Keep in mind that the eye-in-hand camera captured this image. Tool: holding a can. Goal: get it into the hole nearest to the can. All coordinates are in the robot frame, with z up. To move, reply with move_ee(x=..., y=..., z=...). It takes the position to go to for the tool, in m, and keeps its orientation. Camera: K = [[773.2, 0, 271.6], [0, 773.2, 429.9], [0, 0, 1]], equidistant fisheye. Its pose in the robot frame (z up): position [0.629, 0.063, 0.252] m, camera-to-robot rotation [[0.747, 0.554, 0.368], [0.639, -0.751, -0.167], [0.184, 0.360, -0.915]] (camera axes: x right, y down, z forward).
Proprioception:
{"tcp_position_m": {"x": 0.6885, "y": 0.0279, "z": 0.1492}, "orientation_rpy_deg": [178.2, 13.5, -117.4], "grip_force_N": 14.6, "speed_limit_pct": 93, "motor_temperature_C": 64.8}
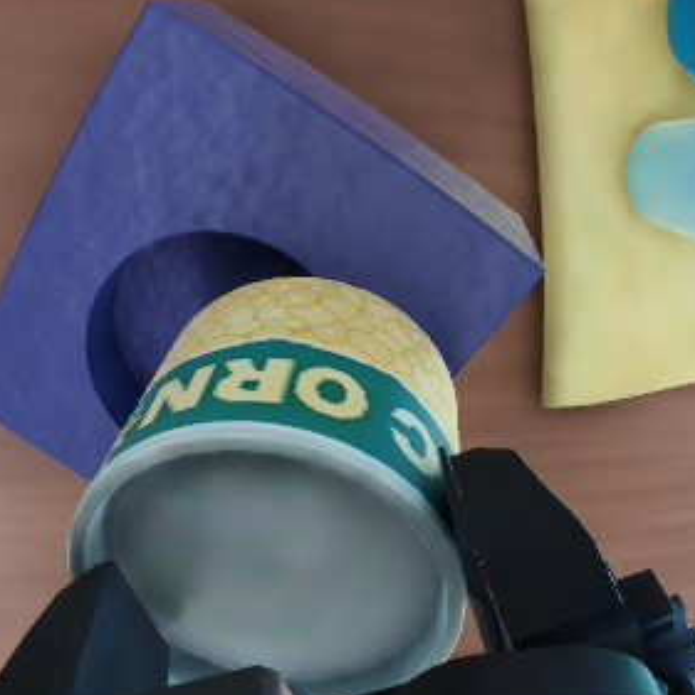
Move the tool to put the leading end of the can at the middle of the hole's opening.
move_ee(x=0.6719, y=0.0208, z=0.1261)
